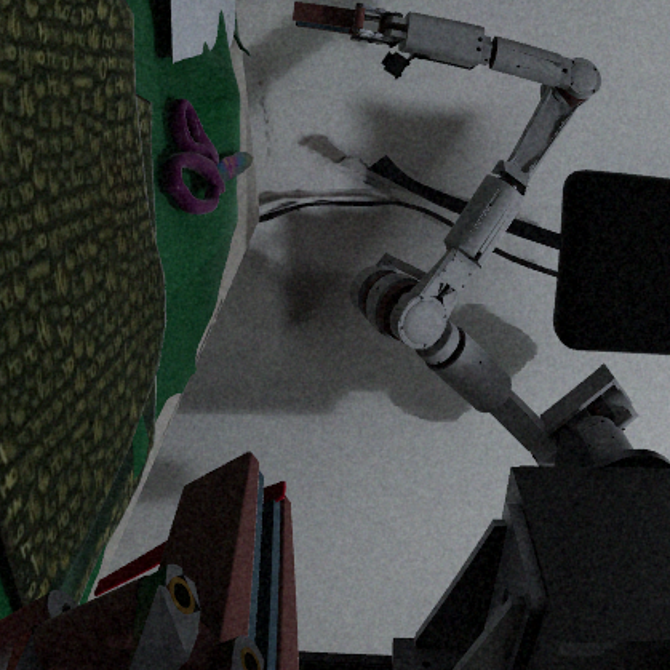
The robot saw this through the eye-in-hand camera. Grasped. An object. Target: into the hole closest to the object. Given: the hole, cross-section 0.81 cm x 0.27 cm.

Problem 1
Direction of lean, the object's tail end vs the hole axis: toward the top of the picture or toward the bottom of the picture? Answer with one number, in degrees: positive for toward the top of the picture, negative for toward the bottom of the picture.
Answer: 0
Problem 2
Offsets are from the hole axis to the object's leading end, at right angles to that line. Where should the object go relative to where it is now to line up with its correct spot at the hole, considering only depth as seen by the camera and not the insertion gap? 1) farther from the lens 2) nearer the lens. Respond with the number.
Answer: 2
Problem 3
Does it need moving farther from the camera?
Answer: No.
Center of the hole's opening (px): (65, 612)
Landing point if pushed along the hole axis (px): (69, 604)
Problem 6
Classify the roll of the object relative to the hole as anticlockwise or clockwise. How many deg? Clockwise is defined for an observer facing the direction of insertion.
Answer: 0°
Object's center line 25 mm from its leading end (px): (165, 550)
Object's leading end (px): (96, 589)
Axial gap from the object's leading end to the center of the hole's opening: 10.5 mm
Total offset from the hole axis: 4.3 mm
